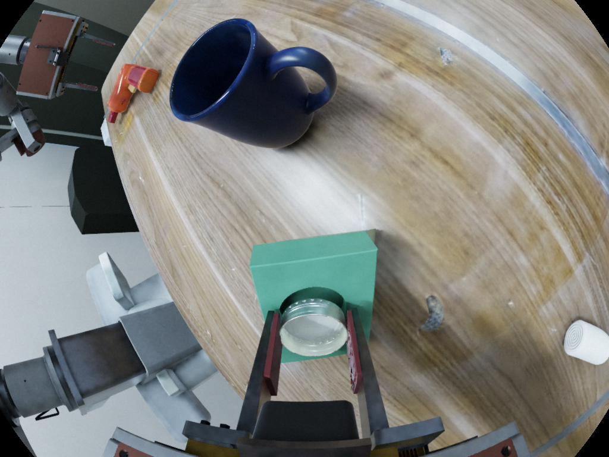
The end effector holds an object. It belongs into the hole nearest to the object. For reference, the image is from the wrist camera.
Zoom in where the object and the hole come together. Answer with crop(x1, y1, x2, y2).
crop(250, 220, 380, 350)
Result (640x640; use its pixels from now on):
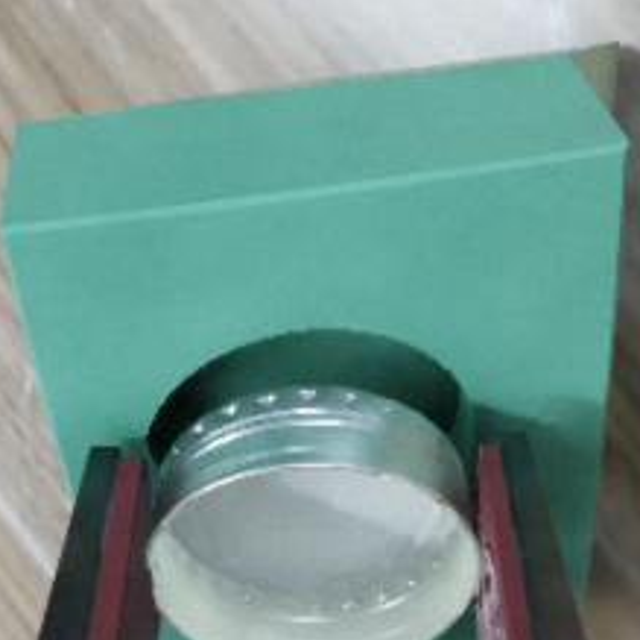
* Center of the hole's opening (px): (311, 459)
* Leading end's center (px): (311, 495)
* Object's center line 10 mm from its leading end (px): (312, 556)
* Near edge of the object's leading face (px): (291, 382)
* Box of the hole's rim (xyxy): [144, 330, 474, 566]
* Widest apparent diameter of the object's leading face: 308 px
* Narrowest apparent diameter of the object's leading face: 207 px
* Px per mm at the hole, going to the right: 8.2
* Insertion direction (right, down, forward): [-0.10, -0.42, 0.90]
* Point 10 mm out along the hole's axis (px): (321, 518)
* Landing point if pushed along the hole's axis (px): (309, 481)
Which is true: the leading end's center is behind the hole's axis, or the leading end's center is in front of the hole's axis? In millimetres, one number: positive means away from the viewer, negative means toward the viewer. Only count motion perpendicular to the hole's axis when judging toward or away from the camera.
3.9
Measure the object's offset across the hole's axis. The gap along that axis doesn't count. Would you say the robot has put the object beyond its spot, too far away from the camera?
Yes
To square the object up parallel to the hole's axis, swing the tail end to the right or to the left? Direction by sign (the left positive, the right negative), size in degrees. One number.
-7
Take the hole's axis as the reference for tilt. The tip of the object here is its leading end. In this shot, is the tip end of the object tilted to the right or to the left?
It's tilted to the right.
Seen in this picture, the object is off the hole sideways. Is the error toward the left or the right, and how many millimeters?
Toward the left, 0.7 mm
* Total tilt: 7°
